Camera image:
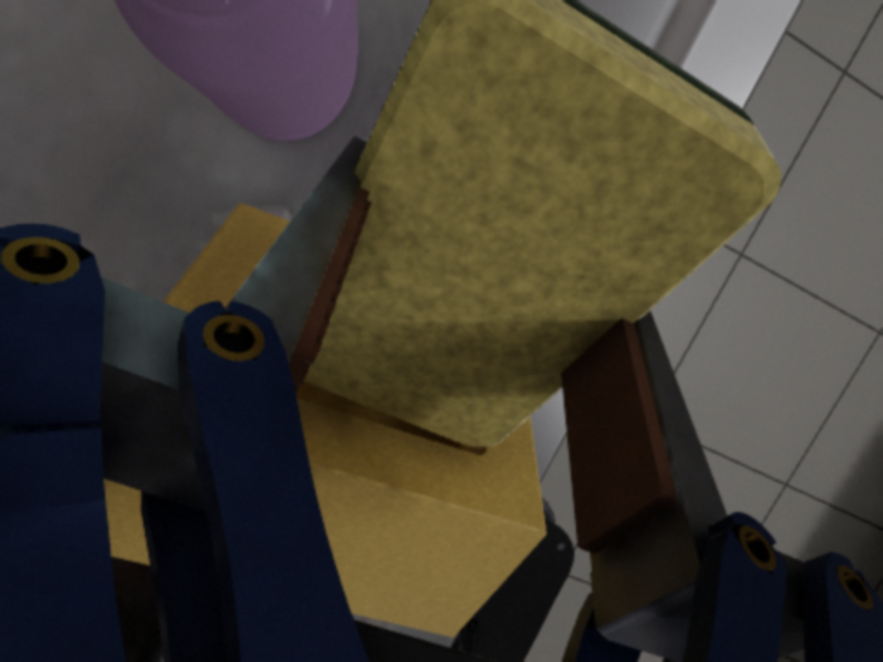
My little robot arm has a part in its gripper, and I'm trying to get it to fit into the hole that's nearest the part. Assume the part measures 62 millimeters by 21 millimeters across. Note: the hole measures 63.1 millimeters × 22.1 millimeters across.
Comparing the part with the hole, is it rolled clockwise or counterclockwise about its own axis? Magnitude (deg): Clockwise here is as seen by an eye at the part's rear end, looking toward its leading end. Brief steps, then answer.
Across its leading end, its midline runs from (288, 343) to (482, 423)
Matched to the hole, that would run from (287, 344) to (482, 422)
So it's rolled about 1° clockwise
Final answer: 1 degree clockwise

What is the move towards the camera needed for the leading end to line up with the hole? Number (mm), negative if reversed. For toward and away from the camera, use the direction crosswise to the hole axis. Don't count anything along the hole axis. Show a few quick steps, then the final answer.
Leading end at (389, 385), hole at (385, 396)
Gap along the axis ≈ 10.0 mm
Pushed straight in, it lands at (377, 410)
Its miss has a component of 16.0 px towards the camera
Scale that way ≈ 2.46 px/mm
Offset = 16.0 / 2.46 = 6.5 mm
Final answer: -6.5

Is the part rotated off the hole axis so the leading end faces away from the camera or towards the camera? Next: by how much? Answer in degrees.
9 degrees away

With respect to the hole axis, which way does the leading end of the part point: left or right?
Left

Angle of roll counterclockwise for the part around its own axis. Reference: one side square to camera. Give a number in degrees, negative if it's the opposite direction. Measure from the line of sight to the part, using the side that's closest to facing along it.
+18

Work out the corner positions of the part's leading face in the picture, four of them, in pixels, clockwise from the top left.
(299, 316), (484, 395), (480, 454), (275, 373)

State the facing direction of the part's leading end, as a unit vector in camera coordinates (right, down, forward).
[-0.45, 0.59, 0.67]

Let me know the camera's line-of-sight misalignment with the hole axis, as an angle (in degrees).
48

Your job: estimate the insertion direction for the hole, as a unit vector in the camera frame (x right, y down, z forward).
[-0.39, 0.74, 0.55]

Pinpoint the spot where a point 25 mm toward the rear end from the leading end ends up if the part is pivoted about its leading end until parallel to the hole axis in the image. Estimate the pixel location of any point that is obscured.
(425, 314)

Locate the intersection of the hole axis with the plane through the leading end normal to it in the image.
(397, 371)

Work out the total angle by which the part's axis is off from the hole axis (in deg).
11
